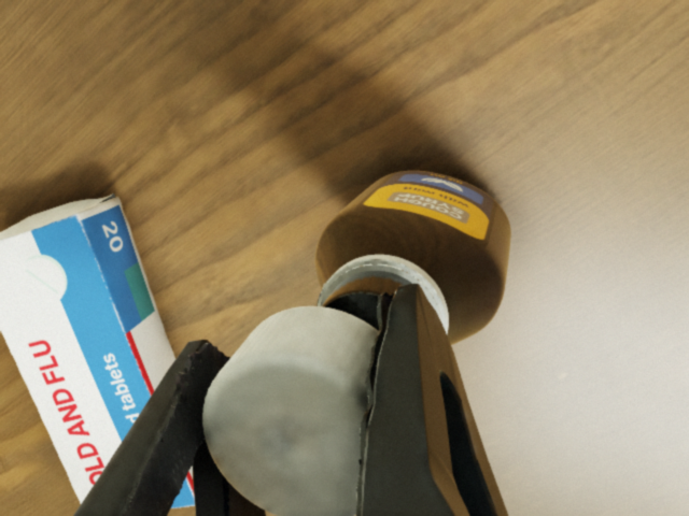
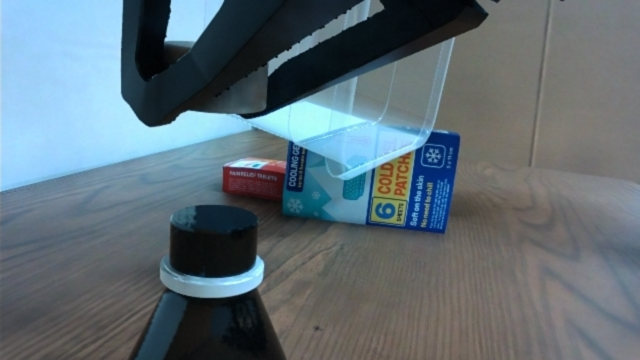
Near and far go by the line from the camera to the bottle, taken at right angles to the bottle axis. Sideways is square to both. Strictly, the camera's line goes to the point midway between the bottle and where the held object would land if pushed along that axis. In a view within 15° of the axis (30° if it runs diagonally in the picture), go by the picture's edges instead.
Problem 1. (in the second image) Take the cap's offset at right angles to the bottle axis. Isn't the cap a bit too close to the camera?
No
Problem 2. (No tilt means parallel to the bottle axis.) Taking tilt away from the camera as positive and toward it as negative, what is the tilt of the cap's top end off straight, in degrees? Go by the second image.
-5°
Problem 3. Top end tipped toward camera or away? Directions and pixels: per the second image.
toward
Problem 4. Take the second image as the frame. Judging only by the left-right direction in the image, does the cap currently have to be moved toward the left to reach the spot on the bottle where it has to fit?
No
